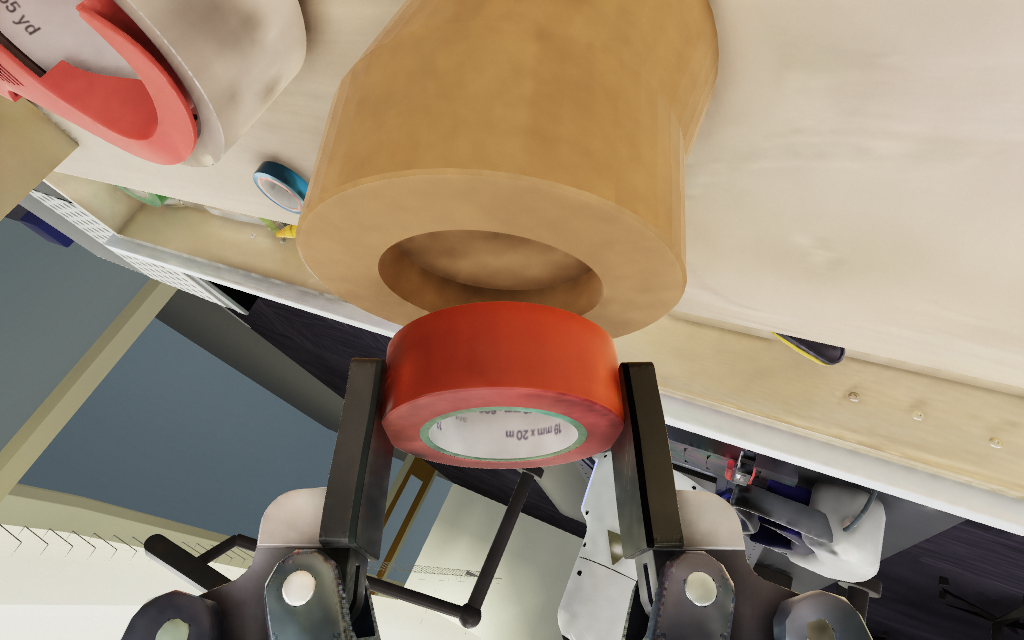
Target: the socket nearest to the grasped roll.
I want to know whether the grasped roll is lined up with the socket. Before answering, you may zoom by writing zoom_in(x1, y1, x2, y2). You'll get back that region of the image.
zoom_in(250, 80, 730, 560)
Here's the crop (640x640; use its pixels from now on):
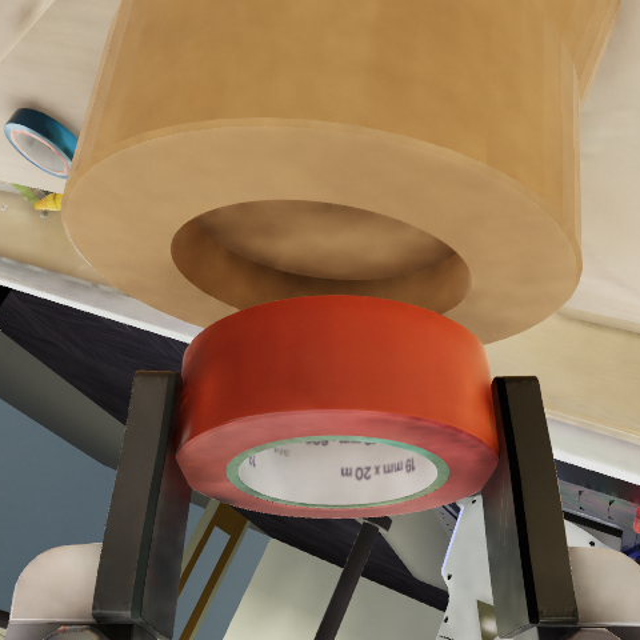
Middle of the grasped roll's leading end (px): [336, 372]
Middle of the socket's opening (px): [321, 276]
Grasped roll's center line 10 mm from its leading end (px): [336, 425]
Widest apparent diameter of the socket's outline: 302 px
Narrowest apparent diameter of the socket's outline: 125 px
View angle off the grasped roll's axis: 64°
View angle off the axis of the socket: 66°
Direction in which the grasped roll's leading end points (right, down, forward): [-0.01, -0.86, 0.51]
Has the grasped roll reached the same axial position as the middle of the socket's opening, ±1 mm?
No
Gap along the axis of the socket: 0.0167 m
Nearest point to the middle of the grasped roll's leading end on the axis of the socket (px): [309, 364]
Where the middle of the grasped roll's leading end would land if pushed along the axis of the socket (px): [345, 286]
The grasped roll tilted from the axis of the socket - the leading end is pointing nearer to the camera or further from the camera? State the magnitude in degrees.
10° further
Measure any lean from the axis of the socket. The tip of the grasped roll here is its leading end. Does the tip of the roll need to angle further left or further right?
Further right
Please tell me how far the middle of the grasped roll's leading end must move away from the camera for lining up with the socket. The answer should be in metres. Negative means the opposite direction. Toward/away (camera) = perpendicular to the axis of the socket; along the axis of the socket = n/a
-0.0028
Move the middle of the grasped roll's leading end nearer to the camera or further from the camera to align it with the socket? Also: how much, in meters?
0.0028 m nearer
